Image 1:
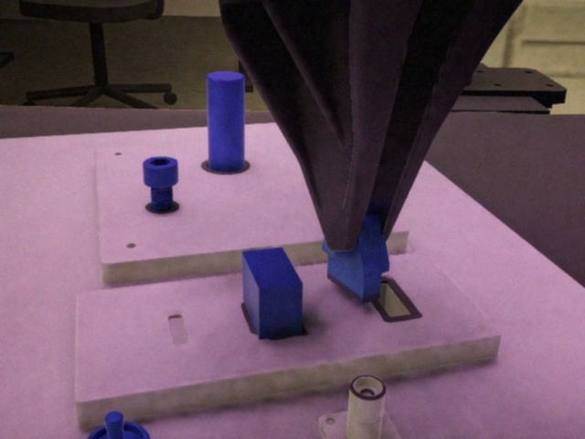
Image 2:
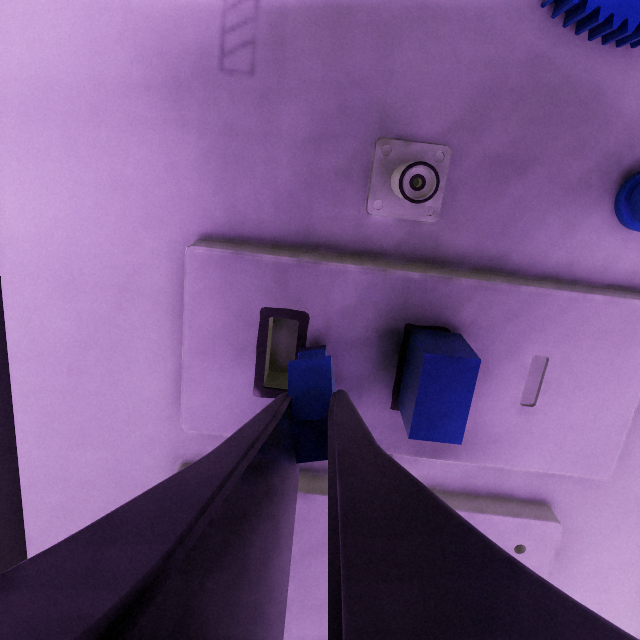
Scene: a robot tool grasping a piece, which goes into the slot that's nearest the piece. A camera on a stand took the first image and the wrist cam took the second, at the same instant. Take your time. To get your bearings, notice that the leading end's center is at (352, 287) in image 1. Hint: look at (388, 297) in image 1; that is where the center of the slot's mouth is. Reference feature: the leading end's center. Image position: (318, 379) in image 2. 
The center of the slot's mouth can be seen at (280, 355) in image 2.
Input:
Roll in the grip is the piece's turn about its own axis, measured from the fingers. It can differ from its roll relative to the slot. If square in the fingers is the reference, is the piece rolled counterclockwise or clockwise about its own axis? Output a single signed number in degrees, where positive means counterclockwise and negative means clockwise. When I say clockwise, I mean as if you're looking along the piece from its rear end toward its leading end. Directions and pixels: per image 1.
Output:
+4

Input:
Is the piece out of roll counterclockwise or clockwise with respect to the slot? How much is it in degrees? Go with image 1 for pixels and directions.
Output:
counterclockwise, 16°

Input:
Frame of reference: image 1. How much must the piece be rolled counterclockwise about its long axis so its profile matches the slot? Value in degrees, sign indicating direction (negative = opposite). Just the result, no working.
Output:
-16

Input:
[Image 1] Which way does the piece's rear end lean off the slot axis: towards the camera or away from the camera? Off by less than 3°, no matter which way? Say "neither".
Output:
neither
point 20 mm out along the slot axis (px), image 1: (394, 240)
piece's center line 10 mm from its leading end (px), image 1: (354, 258)
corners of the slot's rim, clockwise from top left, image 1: (365, 283), (387, 280), (413, 314), (389, 317)
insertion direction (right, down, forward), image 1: [-0.03, 0.90, 0.44]
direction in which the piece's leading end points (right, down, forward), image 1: [-0.02, 0.91, 0.41]
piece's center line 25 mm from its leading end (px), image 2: (314, 438)
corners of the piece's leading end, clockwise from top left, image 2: (299, 348), (326, 344), (336, 410), (311, 413)
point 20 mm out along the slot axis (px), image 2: (270, 391)
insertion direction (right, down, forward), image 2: [0.03, -0.31, 0.95]
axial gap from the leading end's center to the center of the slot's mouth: 2.3 mm
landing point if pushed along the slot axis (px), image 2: (318, 376)
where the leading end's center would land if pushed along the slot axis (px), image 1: (352, 294)

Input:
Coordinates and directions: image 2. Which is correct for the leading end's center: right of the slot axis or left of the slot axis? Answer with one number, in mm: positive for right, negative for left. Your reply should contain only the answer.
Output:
+10.4
